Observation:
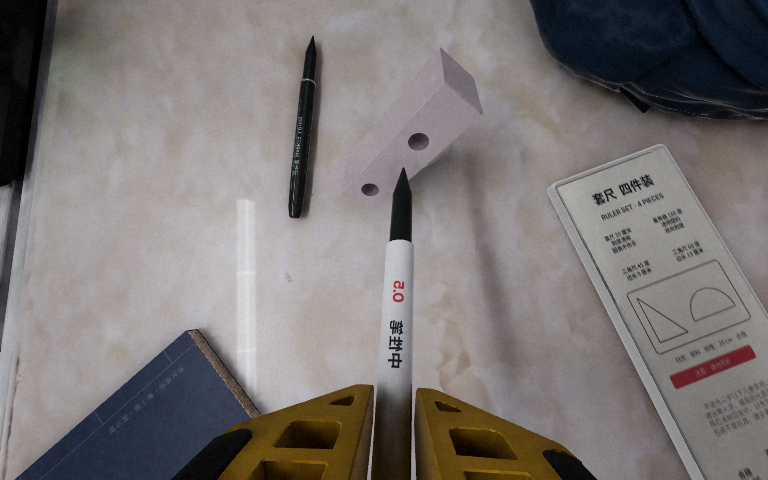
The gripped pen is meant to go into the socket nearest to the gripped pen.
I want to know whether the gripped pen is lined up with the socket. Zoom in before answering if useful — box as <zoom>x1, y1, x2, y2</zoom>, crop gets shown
<zoom>340, 100, 460, 220</zoom>
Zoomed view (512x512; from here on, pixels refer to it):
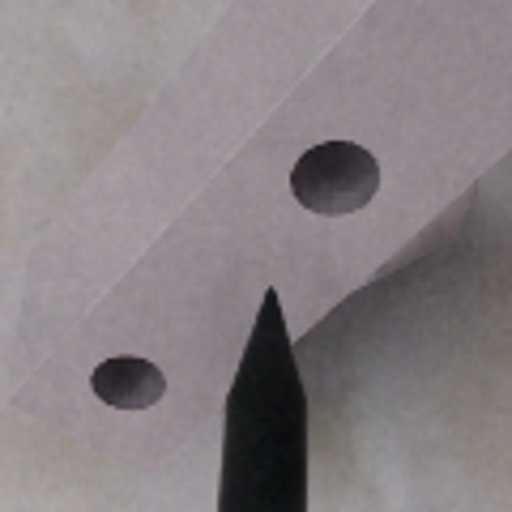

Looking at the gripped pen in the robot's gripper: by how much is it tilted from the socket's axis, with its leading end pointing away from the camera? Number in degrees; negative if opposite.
-4

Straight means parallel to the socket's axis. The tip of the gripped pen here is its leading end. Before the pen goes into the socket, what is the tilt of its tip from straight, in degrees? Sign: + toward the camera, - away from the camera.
+4°

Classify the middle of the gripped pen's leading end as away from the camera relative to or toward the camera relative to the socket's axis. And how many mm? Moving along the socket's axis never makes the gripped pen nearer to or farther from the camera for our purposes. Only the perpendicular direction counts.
Away, 6.8 mm

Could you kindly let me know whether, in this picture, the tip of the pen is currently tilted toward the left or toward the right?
The tip is tilted toward the right.

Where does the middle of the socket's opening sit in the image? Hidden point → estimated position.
(335, 179)

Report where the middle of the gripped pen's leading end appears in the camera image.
(271, 286)

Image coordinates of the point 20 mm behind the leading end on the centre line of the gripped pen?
(265, 442)

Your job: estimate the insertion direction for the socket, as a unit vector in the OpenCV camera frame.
[0.04, -0.81, 0.59]

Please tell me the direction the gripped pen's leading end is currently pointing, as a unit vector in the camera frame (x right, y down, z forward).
[0.06, -0.85, 0.53]

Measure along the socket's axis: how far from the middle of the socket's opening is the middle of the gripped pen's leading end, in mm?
7.8 mm

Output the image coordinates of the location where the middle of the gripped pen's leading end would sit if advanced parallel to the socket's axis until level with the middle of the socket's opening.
(271, 236)

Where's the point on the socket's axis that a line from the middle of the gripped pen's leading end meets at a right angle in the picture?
(337, 229)
